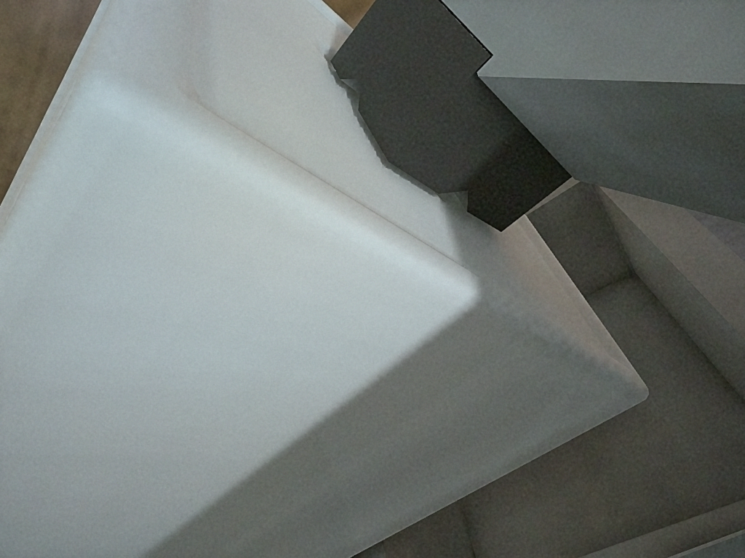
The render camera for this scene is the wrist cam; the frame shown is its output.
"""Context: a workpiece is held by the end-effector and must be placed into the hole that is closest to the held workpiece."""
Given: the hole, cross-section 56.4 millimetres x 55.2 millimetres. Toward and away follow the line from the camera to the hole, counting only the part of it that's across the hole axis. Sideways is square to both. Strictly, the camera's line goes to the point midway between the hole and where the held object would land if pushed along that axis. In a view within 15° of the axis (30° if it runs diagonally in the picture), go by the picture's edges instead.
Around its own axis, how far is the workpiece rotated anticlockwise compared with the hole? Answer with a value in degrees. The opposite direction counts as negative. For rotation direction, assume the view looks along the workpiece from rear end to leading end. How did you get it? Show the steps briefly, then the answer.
Across its leading end, its midline runs from [309, 414] to [540, 234]
Matched to the hole, that would run from [309, 414] to [541, 235]
So it's rolled about 0°
Final answer: 0

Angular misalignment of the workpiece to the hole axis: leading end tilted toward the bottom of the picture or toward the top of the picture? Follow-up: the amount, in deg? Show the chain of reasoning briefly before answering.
Leading end at [408, 338]
50 mm back along its center line: [64, 200]
If it were straight, that would be at [127, 104]
The difference has a component of 110.5 px toward the bottom of the picture
At about 10.33 px/mm, that's 110.5 / 10.33 = 10.7 mm
Its rear end leans asin(10.7 / 50) = 12° that way, so its leading end points toward the top of the picture
Final answer: 12° up

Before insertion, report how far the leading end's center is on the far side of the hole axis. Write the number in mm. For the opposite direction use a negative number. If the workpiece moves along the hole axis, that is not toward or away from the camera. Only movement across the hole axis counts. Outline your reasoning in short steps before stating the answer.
Leading end at [408, 338], hole at [506, 365]
Gap along the axis ≈ 11.4 mm
Pushed straight in, it lands at [443, 367]
Its miss has a component of 45.1 px further from the camera
Scale that way ≈ 4.91 px/mm
Offset = 45.1 / 4.91 = 9.2 mm
Final answer: 9.2
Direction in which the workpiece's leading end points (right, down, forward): [0.70, 0.34, 0.62]
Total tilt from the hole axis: 13°
